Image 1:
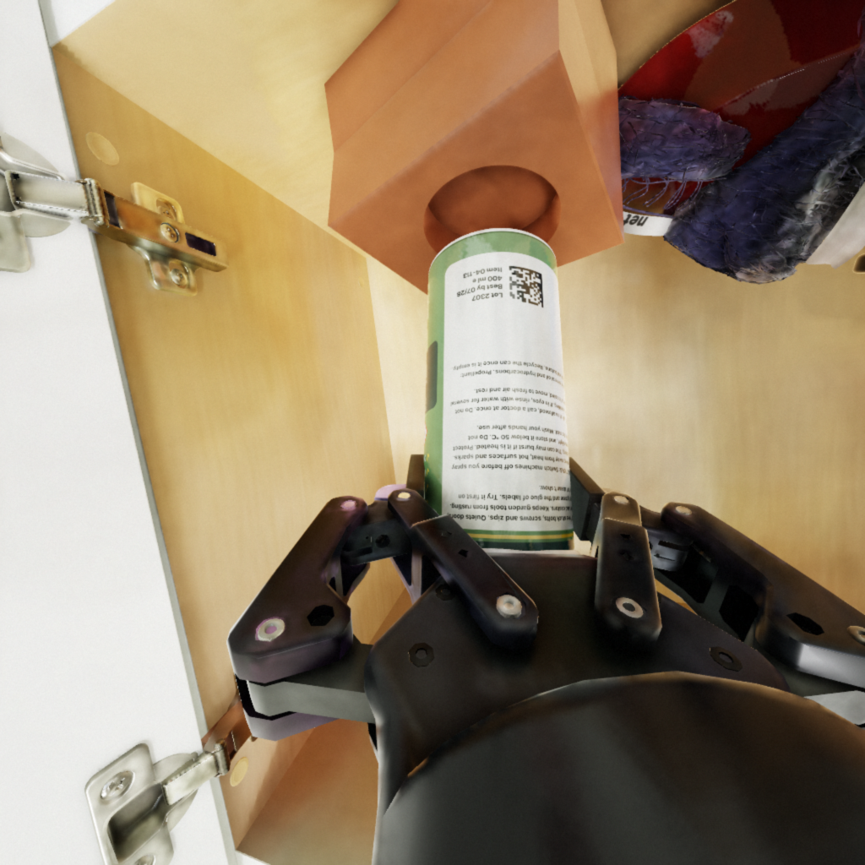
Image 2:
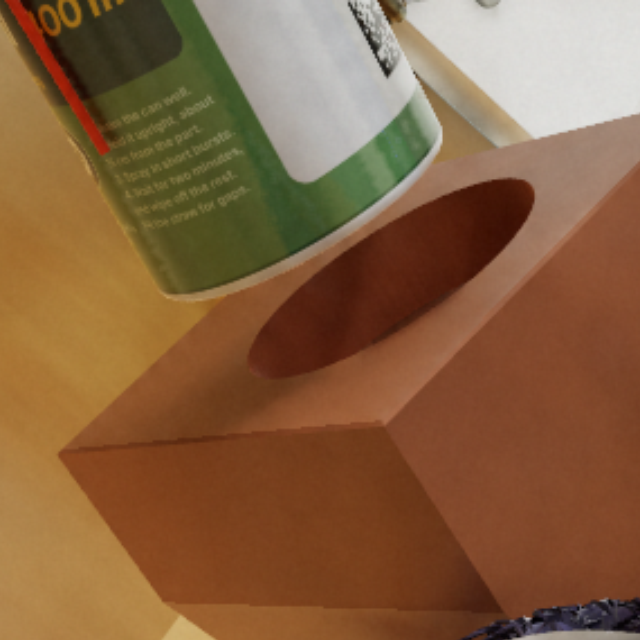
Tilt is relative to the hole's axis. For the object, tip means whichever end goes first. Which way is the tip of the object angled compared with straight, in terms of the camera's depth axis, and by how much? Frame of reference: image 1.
Away from the camera, 3°

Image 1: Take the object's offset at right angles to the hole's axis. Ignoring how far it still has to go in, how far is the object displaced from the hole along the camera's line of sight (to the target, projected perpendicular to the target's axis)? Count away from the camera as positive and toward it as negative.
+8.1 mm
